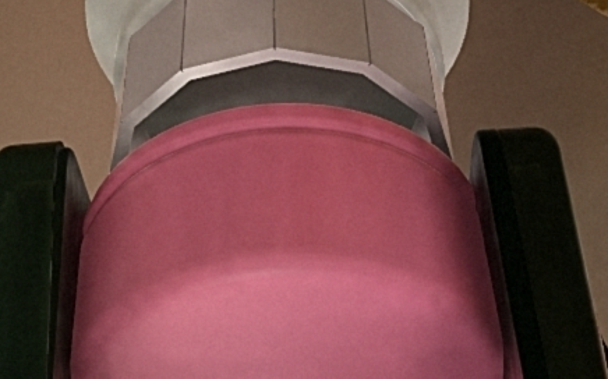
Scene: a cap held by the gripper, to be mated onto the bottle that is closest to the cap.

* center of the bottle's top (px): [281, 178]
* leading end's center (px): [283, 243]
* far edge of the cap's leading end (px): [286, 363]
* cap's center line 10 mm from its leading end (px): [286, 326]
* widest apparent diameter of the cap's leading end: 403 px
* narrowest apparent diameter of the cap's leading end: 266 px
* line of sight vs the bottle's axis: 47 deg
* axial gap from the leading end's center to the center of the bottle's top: 3.4 mm
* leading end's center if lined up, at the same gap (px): [281, 204]
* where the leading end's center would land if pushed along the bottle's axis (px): [282, 217]
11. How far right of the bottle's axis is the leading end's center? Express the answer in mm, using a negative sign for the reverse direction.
0.1
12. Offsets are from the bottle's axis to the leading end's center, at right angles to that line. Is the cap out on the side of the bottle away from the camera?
Yes
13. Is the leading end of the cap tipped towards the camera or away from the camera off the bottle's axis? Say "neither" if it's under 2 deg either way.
neither
